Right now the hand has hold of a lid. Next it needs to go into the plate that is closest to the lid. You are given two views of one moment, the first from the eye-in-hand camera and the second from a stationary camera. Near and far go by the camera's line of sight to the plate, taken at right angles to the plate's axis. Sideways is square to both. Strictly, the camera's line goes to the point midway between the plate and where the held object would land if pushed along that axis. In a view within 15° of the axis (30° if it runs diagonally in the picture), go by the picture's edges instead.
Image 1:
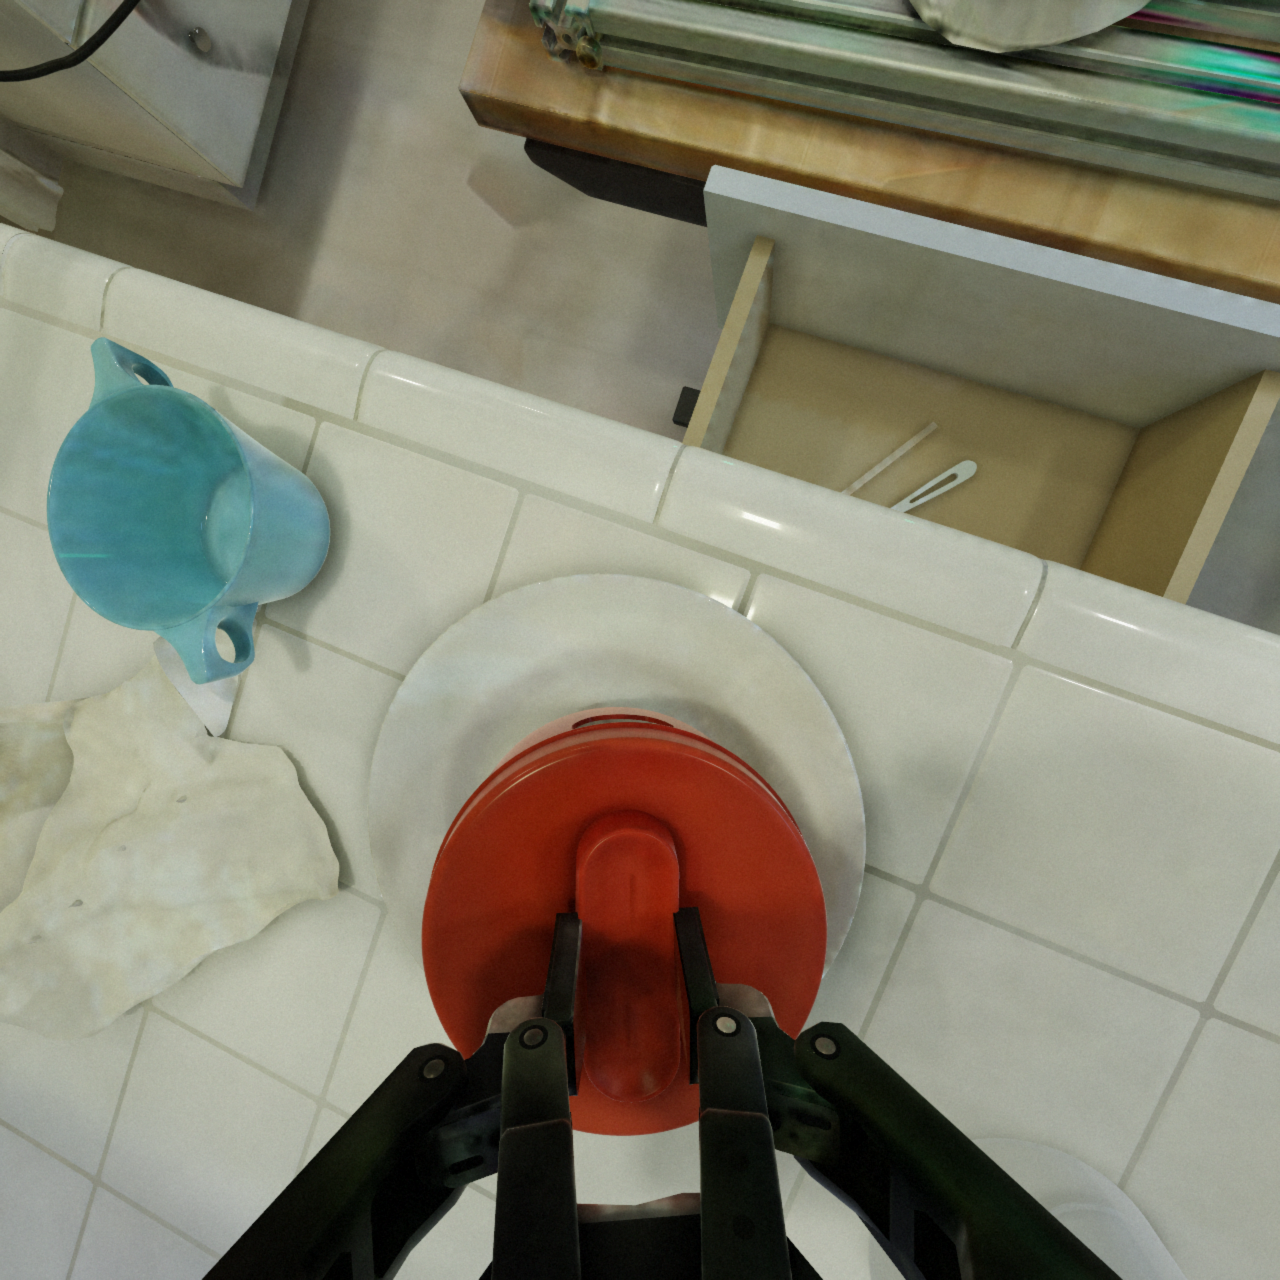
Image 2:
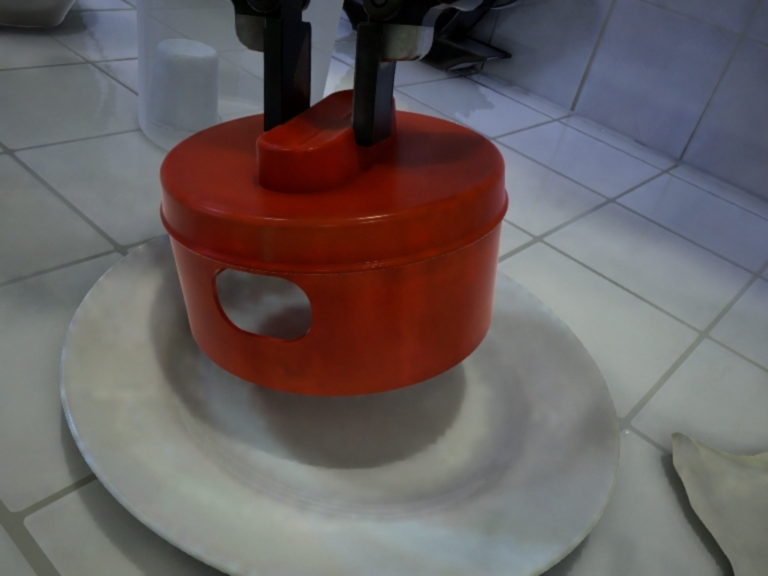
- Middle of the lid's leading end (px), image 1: (618, 858)
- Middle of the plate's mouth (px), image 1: (603, 827)
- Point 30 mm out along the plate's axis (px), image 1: (584, 855)
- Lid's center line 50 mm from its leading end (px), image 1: (624, 923)
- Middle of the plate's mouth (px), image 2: (352, 348)
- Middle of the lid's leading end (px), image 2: (343, 301)
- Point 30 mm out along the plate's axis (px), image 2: (367, 287)
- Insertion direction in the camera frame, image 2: [-0.22, 0.80, 0.56]
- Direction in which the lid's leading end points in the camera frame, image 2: [0.01, 0.87, 0.49]
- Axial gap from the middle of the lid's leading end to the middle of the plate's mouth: 15 mm
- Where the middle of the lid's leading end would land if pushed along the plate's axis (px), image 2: (337, 329)
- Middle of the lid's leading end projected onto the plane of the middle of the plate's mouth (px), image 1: (626, 845)

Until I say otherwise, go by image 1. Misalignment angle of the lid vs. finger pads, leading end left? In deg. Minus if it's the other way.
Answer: 2

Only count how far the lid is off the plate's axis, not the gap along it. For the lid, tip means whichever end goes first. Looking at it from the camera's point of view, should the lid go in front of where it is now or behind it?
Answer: front

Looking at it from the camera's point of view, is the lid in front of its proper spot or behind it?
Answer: behind

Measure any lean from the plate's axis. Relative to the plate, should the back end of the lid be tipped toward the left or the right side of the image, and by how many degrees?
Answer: Toward the left side, 12 degrees
